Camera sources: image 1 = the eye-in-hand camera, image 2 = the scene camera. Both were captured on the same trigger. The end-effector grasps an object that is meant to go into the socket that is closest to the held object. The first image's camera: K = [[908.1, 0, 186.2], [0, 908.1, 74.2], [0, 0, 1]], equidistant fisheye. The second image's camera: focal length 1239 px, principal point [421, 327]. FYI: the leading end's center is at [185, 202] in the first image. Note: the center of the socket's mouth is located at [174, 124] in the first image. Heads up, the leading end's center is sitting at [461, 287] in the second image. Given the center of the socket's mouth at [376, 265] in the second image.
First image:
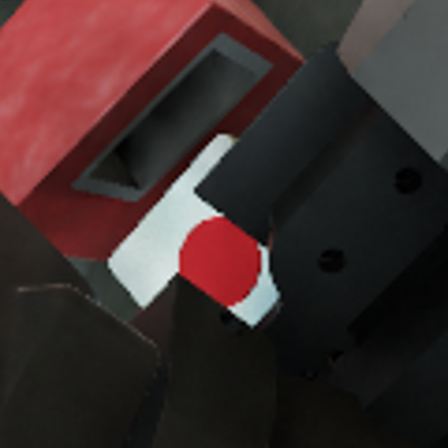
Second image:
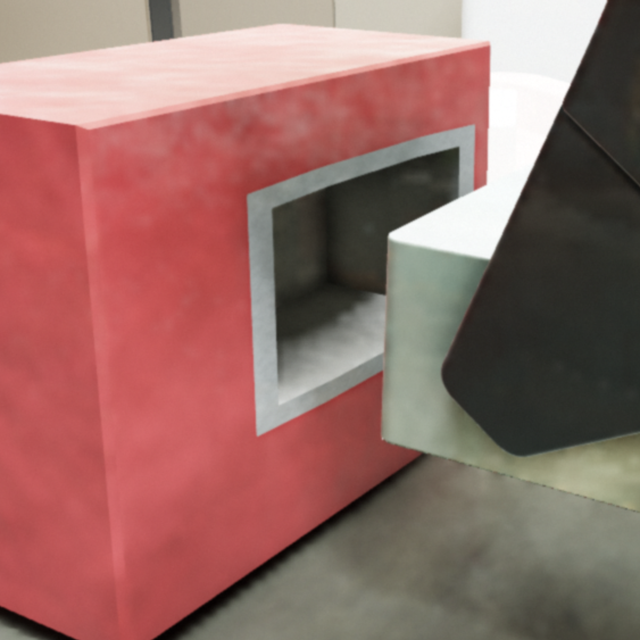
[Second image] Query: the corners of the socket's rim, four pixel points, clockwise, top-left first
[271, 204], [459, 143], [456, 312], [278, 408]
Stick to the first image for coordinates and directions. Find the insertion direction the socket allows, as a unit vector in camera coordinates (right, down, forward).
[-0.54, -0.67, 0.50]
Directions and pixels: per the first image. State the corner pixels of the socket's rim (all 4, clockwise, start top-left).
[212, 48], [259, 75], [142, 190], [86, 176]
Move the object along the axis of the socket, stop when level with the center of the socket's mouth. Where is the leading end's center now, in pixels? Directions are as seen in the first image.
[144, 147]
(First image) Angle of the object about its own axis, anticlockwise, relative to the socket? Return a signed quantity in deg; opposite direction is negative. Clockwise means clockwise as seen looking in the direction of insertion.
0
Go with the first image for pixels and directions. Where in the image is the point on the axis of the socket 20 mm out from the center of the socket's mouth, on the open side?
[225, 189]
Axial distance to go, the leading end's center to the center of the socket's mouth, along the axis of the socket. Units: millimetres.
16.8 mm
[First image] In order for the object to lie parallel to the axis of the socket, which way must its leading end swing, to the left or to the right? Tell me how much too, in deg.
Right, 5 degrees
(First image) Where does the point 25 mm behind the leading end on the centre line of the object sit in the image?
[261, 285]
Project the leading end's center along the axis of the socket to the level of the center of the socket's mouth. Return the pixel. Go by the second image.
[337, 263]
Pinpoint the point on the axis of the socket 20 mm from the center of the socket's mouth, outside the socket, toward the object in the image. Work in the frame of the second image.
[520, 293]
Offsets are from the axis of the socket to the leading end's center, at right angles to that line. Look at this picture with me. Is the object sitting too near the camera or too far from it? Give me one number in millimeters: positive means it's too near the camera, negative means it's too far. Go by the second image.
+8.4 mm
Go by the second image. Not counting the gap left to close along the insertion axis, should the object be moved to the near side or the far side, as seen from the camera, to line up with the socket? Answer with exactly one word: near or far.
far
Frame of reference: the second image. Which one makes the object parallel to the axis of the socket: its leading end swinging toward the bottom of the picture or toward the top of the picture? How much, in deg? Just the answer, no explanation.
Down, 1 degree
